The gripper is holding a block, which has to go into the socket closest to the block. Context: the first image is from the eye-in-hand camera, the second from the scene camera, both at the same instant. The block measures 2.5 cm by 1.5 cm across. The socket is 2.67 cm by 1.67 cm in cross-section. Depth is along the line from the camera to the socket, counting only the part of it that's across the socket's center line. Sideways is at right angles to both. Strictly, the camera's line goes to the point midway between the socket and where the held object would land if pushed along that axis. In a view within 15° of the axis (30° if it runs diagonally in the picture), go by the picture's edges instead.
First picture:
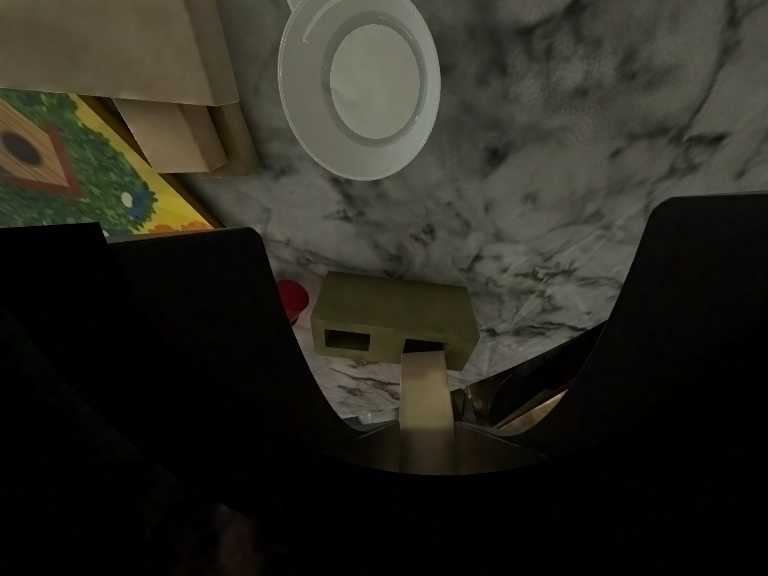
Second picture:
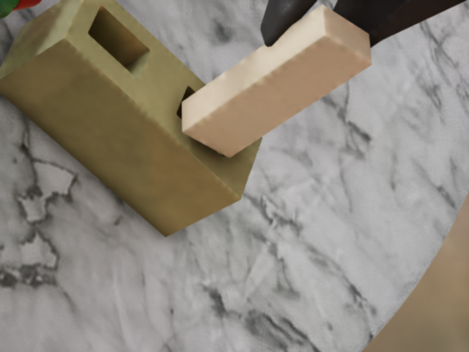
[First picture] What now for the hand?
Swing the block's tail end 6 degrees further from the camera, pivoting on its leading end. Roll it 17 degrees clockwise, as seen from its tail end. Move the block 1.9 mm to the right and 6.4 mm nearer to the camera. Then guide it straight in.
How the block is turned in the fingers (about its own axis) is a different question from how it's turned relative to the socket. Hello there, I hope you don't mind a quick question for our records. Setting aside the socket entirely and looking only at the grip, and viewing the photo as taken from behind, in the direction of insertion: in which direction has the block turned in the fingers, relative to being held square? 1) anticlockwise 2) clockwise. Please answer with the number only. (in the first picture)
1
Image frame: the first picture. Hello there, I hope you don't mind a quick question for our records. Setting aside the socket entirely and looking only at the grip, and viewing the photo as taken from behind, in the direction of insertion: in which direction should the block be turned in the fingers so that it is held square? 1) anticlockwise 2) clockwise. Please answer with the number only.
2
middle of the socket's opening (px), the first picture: (426, 349)
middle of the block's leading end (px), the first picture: (423, 359)
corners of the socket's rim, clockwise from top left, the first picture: (406, 338), (452, 343), (444, 360), (401, 355)
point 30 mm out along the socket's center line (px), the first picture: (429, 399)
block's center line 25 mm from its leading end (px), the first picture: (425, 397)
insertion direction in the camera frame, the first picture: [0.07, -0.65, 0.76]
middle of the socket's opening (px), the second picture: (205, 121)
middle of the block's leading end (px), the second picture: (205, 130)
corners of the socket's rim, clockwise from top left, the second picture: (187, 85), (235, 128), (223, 158), (175, 114)
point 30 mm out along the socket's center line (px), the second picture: (260, 91)
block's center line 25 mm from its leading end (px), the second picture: (250, 99)
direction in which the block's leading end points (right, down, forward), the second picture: [-0.69, 0.44, 0.57]
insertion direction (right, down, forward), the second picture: [-0.69, 0.36, 0.63]
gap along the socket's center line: 2.5 mm
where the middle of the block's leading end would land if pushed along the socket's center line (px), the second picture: (200, 132)
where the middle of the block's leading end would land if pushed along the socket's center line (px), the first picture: (423, 356)
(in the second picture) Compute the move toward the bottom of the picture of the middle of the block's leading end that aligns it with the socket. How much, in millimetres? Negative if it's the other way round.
-2.8
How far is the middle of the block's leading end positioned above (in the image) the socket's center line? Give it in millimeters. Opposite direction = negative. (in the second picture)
-2.8
